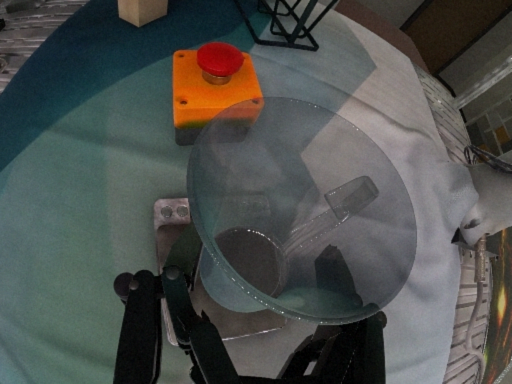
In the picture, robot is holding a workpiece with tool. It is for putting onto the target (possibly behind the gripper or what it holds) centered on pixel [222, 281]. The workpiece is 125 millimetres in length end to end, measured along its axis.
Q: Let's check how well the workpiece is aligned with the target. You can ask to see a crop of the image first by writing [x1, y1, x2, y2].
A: [90, 104, 370, 384]
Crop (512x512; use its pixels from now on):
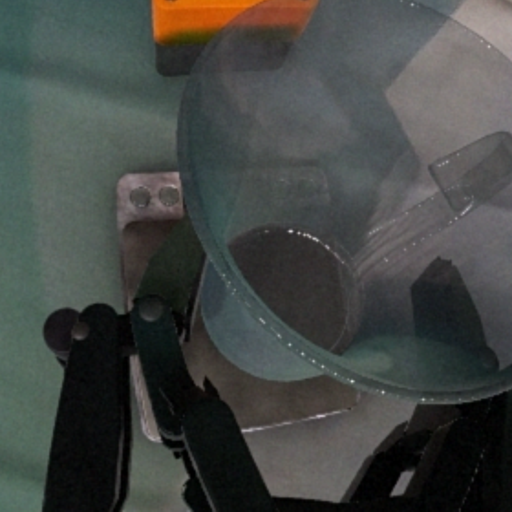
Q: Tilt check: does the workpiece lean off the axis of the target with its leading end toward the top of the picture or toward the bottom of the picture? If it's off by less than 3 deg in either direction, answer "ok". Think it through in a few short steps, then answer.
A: Leading end at (282, 301)
50 mm back along its center line: (315, 267)
If it were straight, that would be at (319, 301)
The difference has a component of 33.4 px toward the top of the picture
At about 3.03 px/mm, that's 33.4 / 3.03 = 11.0 mm
Its rear end leans asin(11.0 / 50) = 13° that way, so its leading end points toward the bottom of the picture
Final answer: down
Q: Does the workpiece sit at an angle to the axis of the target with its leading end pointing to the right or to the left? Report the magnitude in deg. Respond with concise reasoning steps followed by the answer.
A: Leading end at (282, 301)
50 mm back along its center line: (315, 267)
If it were straight, that would be at (319, 301)
The difference has a component of 2.7 px to the left
At about 2.91 px/mm, that's 2.7 / 2.91 = 0.9 mm
Its rear end leans asin(0.9 / 50) = 1° that way, so its leading end points to the right
Final answer: right, 1 deg
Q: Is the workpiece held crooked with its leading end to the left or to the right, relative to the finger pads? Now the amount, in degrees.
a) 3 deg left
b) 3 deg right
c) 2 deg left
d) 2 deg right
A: c
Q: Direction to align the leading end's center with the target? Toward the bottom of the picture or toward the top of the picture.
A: down
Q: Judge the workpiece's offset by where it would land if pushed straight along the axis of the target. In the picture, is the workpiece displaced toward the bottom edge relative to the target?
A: No
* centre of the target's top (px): (242, 324)
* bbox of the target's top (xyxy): [120, 206, 360, 443]
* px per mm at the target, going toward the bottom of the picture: 2.2
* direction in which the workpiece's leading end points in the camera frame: [-0.26, 0.51, 0.82]
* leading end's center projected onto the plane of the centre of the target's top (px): (276, 300)
